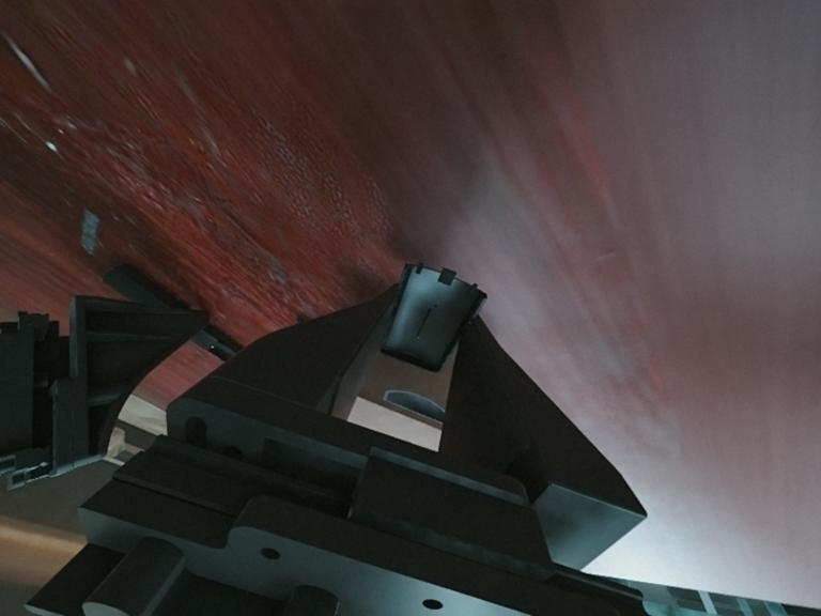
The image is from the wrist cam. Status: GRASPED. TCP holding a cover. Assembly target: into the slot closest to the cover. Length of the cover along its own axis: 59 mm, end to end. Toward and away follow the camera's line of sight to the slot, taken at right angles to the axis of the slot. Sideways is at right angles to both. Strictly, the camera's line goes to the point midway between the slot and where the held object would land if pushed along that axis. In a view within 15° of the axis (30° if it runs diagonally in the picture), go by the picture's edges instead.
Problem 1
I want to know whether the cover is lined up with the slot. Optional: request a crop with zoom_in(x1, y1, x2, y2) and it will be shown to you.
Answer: zoom_in(260, 220, 520, 480)
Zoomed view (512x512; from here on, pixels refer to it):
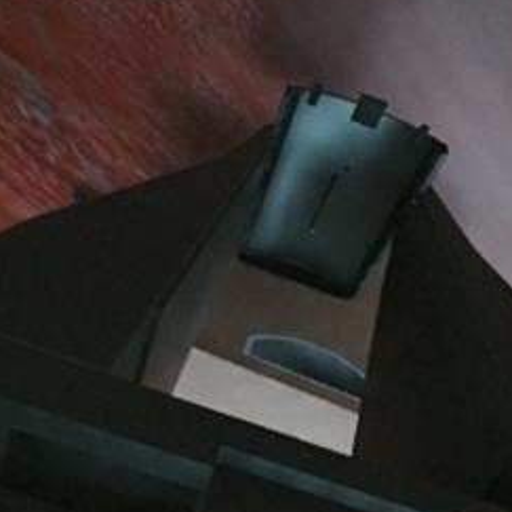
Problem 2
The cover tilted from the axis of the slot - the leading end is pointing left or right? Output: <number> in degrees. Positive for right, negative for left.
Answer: 4
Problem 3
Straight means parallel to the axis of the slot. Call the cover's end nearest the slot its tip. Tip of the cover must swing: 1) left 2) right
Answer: 1
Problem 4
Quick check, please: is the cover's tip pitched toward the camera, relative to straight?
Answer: Yes
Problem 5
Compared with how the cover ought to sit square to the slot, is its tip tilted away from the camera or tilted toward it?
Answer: Toward it
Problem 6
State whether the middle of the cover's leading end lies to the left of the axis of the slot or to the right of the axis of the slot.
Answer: left
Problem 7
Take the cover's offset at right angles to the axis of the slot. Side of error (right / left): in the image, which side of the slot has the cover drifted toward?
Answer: Left
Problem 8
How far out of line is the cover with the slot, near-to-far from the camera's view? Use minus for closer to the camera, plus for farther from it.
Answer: +3.2 mm
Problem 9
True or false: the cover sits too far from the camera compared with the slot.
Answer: True
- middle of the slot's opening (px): (313, 362)
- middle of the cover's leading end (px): (294, 274)
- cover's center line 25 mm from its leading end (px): (322, 214)
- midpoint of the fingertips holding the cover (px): (344, 176)
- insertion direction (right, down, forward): [-0.32, 0.68, 0.66]
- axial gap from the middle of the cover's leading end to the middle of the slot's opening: 25.1 mm
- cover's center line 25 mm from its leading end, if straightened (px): (326, 219)
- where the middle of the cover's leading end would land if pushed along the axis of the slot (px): (269, 317)
